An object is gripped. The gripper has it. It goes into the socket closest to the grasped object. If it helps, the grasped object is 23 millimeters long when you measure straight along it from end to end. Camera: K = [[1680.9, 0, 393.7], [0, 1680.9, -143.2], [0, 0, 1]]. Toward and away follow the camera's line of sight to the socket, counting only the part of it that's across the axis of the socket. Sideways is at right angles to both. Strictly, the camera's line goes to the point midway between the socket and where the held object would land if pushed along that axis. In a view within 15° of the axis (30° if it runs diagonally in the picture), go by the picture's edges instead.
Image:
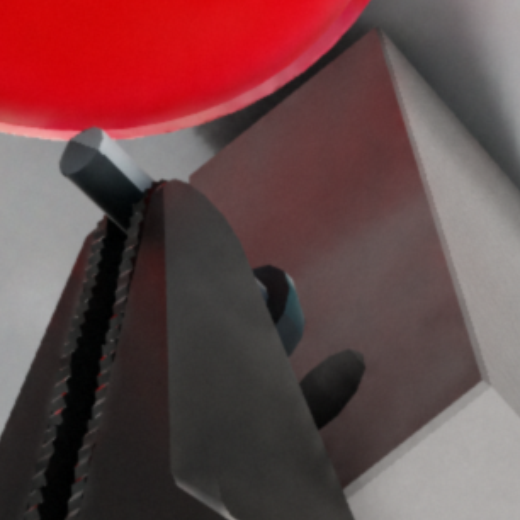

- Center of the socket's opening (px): [321, 393]
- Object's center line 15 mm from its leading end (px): [144, 210]
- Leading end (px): [280, 340]
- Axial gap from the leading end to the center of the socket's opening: 5 mm
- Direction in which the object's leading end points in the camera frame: [0.58, 0.70, 0.41]
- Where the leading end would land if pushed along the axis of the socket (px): [327, 390]
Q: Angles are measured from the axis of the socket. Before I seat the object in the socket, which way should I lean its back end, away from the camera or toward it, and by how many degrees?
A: Away from the camera, by 11 degrees.
